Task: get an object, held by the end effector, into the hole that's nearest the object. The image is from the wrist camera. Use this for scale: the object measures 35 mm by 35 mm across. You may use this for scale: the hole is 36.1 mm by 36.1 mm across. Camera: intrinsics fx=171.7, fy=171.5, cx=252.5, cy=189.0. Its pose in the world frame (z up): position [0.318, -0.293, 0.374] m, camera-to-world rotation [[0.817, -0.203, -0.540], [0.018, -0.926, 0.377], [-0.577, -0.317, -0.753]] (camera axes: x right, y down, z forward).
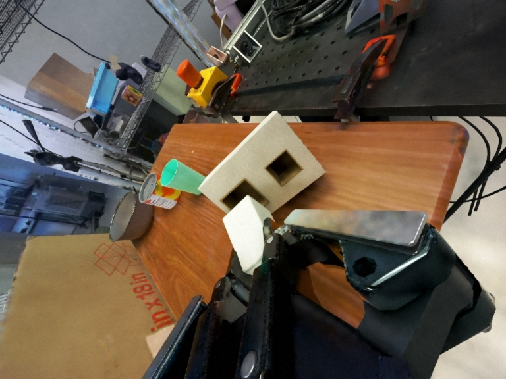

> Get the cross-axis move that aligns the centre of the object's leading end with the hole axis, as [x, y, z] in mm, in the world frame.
[-0.8, 2.4, 3.7]
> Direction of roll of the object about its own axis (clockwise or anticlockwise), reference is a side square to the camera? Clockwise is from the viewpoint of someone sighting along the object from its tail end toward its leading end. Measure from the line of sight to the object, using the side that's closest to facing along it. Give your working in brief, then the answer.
Across its leading end, its midline runs from [234, 225] to [259, 202]
Square to the camera, that would run from [230, 221] to [262, 206]
So it's rolled about 25° anticlockwise
Answer: anticlockwise
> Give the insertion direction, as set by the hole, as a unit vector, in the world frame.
[-0.39, 0.73, -0.56]
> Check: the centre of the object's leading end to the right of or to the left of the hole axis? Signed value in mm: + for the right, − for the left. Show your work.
Leading end at [246, 214], hole at [244, 201]
Gap along the axis ≈ 19.8 mm
Pushed straight in, it lands at [247, 204]
Its miss has a component of 2.9 px to the right
Scale that way ≈ 0.92 px/mm
Offset = 2.9 / 0.92 = 3.2 mm
Answer: 3.2
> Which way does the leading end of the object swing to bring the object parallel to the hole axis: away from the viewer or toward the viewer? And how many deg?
away, 8°
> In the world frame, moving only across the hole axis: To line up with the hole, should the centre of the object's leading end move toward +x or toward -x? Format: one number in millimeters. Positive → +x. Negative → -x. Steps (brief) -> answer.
Move to the right ≈ -3.1 mm, along [0.77, -0.06, -0.63]
Move away from the viewer ≈ -3.2 mm, along [-0.50, -0.68, -0.54]
x: -3.1 × 0.77 + -3.2 × -0.5 = -0.8 mm
Answer: -0.8
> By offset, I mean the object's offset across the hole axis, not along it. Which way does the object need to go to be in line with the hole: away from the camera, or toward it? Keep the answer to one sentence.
It needs to go toward the camera.
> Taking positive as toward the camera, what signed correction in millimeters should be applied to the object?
+3.2 mm
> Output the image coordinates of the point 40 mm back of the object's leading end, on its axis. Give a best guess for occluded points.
[261, 246]
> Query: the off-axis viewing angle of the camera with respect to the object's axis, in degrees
45°
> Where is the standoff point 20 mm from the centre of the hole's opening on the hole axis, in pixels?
[243, 211]
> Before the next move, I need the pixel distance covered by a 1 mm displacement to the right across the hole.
0.9
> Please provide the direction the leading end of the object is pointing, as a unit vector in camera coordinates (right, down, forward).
[-0.32, -0.54, 0.78]
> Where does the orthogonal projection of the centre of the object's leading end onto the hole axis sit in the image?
[243, 211]
